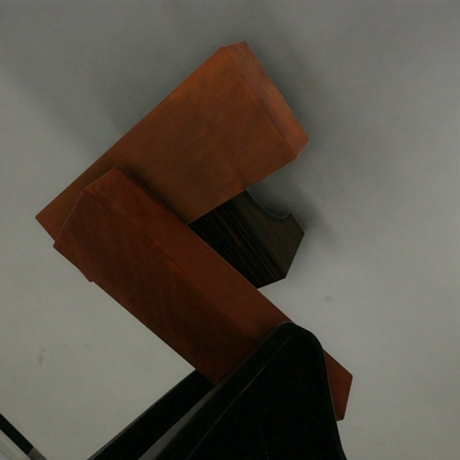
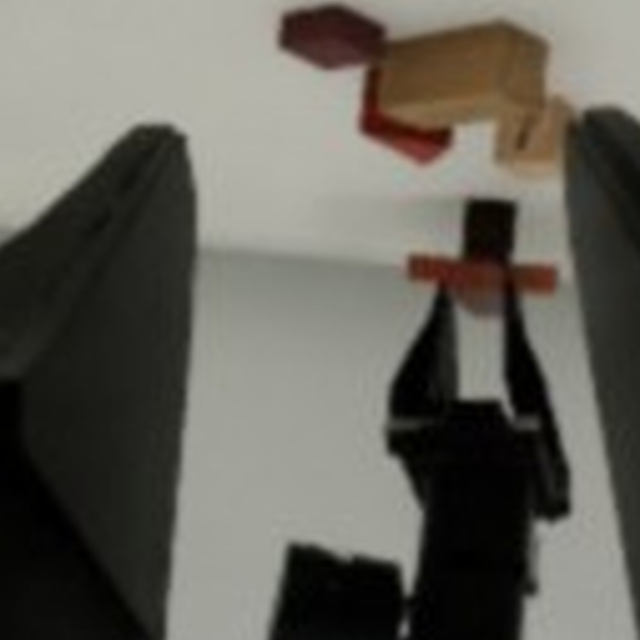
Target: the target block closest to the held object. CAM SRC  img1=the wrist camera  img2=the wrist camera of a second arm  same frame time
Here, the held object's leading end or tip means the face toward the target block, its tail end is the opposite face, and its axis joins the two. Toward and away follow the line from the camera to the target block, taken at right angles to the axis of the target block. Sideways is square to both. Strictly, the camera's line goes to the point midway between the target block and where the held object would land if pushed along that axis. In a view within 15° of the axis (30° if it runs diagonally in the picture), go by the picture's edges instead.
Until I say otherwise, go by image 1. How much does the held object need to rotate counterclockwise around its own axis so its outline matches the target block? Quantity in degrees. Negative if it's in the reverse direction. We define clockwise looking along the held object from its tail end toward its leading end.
-13

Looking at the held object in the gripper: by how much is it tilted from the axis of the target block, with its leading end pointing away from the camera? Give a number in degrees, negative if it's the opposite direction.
-6

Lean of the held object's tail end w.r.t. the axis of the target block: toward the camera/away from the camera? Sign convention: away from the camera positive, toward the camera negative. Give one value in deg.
6
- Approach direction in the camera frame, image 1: [0.36, -0.49, 0.80]
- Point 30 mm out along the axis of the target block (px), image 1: (179, 314)
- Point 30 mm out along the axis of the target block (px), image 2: (482, 305)
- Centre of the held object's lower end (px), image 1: (214, 294)
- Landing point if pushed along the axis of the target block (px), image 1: (232, 265)
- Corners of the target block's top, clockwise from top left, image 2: (462, 246), (514, 251), (510, 261), (460, 257)

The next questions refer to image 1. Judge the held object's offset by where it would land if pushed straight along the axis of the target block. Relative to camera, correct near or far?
Near

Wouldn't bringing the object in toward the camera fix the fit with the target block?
Yes
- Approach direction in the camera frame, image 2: [0.10, -0.96, 0.28]
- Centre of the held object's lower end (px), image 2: (484, 278)
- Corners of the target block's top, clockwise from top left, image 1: (160, 230), (225, 192), (287, 279), (219, 305)
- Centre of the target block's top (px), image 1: (221, 254)
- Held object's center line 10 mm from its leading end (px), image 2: (484, 296)
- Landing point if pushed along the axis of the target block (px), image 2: (486, 252)
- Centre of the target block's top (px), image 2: (486, 254)
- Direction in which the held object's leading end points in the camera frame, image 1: [0.40, -0.55, 0.73]

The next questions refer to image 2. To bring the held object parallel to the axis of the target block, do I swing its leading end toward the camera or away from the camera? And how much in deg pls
Toward, 2°

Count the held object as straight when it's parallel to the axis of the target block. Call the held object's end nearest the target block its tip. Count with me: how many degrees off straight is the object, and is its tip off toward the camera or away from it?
2 degrees, away from the camera.

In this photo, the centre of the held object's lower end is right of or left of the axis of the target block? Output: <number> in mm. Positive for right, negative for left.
0

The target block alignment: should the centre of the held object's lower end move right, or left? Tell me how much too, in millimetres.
0 mm
